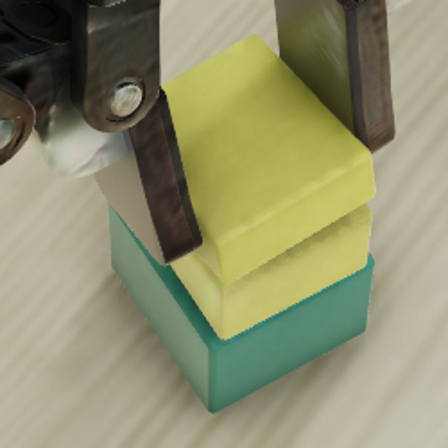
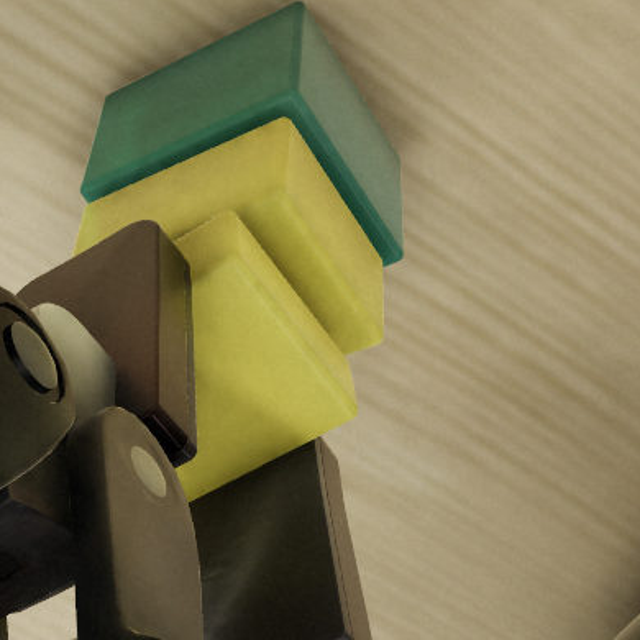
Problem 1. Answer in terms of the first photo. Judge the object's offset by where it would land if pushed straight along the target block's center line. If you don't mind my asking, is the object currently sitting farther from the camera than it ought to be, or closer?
closer

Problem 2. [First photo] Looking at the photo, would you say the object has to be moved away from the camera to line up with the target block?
Yes

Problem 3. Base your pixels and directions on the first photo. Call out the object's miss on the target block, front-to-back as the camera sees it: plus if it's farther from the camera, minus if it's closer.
-5 mm

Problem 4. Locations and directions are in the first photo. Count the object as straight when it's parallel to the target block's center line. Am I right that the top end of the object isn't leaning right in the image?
Yes

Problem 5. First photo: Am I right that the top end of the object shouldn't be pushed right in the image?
No

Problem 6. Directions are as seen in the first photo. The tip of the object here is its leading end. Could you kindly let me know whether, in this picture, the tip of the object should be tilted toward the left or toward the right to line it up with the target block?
The tip should be tilted toward the left.

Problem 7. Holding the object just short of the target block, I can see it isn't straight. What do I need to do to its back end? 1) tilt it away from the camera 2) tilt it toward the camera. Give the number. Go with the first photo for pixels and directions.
2

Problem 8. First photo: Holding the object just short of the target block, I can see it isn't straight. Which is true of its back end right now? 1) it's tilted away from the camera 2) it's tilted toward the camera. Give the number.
1

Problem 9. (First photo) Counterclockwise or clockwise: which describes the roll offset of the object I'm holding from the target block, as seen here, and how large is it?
Counterclockwise, 2°.

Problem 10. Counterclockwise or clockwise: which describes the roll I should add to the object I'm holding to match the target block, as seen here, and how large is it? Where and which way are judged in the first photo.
Clockwise, 2°.
